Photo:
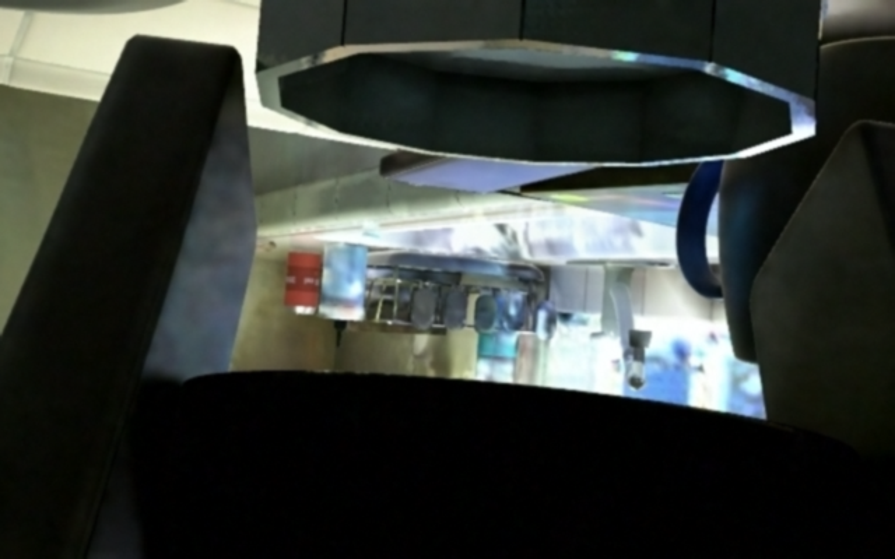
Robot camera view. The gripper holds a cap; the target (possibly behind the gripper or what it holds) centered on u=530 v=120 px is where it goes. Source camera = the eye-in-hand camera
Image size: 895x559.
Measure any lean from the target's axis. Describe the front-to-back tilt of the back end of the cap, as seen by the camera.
Leaning toward the camera
